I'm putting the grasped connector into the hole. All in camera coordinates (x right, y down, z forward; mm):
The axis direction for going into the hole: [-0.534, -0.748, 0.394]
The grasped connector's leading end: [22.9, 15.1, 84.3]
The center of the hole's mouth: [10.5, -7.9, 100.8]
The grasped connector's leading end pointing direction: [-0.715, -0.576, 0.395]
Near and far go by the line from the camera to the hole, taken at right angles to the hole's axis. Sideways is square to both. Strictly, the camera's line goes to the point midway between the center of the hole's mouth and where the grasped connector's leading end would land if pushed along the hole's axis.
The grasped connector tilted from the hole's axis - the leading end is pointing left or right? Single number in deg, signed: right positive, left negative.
-14

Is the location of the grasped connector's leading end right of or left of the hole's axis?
left

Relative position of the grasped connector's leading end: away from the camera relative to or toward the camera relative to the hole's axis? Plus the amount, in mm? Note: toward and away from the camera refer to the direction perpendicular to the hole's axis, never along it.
toward, 5.3 mm
